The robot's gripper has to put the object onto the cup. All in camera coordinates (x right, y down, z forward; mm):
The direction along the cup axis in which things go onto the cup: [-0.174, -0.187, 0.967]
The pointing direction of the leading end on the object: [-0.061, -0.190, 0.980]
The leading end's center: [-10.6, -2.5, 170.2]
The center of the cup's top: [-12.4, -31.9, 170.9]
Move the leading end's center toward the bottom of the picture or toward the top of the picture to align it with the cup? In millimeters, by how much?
28.7 mm up
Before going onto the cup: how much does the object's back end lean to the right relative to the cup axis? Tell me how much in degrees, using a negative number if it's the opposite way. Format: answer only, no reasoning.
-6.5
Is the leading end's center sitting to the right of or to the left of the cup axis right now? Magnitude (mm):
0.7 mm right
